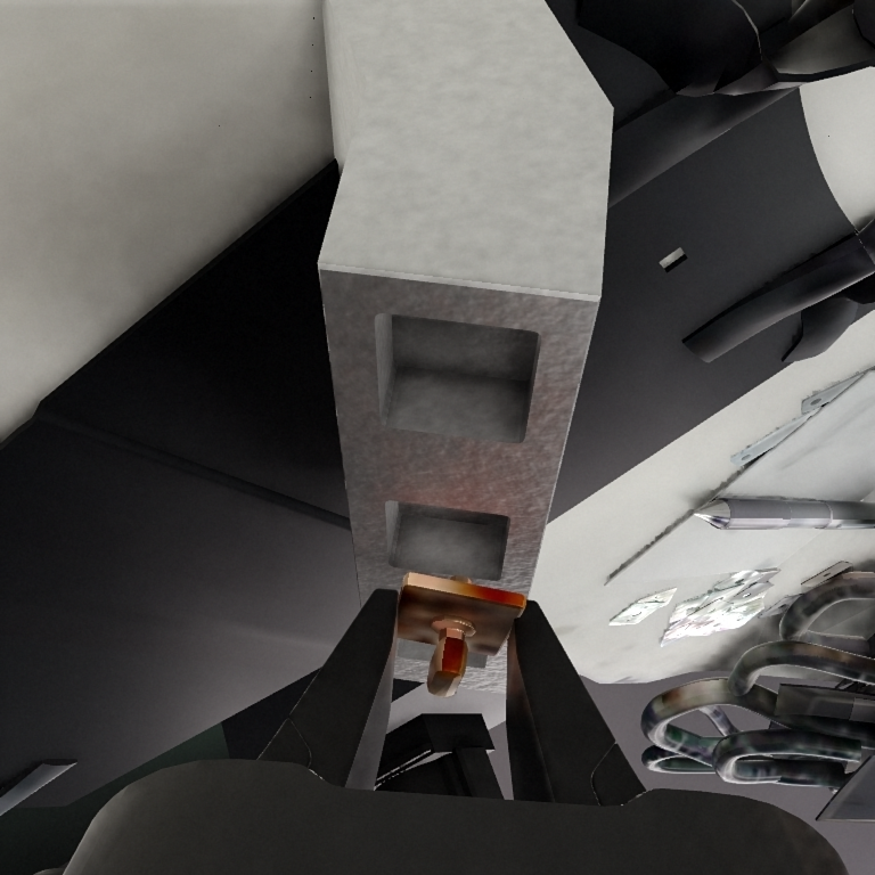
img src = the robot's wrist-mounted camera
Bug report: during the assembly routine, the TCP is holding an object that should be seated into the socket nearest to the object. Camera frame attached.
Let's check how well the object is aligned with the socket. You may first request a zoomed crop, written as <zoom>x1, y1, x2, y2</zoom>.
<zoom>350, 440, 620, 710</zoom>
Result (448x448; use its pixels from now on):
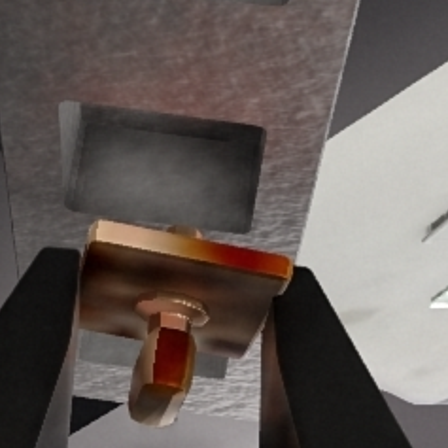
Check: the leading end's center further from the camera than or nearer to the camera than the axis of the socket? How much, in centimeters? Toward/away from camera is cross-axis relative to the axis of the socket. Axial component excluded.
0.1 cm further
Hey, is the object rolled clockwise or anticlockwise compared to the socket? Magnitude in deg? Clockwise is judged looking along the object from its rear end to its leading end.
7° clockwise
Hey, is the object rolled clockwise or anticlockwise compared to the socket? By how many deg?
7° clockwise
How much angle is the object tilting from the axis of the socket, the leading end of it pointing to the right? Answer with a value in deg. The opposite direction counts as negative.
1
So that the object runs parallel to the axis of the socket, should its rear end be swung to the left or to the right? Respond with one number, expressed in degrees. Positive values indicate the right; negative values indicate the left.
1
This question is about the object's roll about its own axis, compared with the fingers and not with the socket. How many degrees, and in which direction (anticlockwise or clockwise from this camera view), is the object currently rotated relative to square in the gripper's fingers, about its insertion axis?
6°, clockwise
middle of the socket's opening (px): (159, 171)
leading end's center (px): (183, 232)
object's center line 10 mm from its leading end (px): (169, 323)
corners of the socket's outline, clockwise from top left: (58, 99), (268, 126), (249, 235), (64, 210)
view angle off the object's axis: 66°
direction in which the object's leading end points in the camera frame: [0.15, -0.84, 0.53]
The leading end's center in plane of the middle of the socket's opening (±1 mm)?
no
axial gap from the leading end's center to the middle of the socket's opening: 0.6 cm
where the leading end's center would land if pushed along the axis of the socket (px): (191, 178)
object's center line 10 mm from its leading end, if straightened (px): (170, 323)
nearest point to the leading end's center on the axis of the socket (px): (151, 225)
